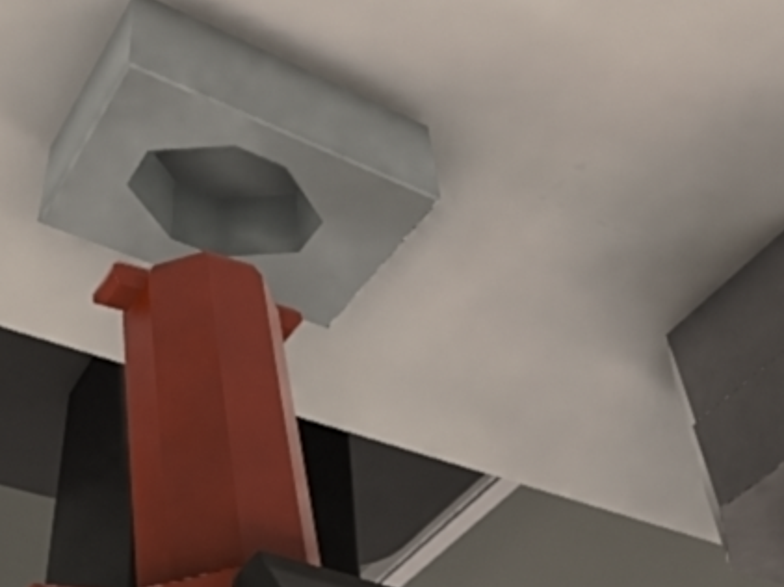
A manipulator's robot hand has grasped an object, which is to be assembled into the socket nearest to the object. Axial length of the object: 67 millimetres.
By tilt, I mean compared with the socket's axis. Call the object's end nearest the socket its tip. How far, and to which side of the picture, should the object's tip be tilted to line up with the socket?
6° to the right
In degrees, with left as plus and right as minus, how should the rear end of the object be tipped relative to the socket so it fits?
+6°
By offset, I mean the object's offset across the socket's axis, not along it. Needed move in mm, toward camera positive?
-9.8 mm
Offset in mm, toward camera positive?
9.8 mm
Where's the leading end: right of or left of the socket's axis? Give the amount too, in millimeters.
left, 3.9 mm
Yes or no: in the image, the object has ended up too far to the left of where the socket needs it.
Yes
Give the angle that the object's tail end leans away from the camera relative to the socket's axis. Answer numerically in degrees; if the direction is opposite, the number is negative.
3
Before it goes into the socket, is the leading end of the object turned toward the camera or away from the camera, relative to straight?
toward
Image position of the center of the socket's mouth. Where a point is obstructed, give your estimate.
(226, 203)
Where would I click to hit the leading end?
(199, 296)
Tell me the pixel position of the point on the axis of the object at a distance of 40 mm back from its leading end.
(227, 551)
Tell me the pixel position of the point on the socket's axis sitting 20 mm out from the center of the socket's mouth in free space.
(226, 291)
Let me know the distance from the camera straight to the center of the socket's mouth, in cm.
19.4 cm
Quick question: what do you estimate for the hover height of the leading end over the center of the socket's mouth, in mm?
30.3 mm
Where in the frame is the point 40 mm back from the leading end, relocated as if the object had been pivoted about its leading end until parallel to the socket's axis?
(192, 543)
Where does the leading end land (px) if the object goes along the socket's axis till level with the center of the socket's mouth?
(203, 156)
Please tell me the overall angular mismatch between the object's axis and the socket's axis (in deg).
7°
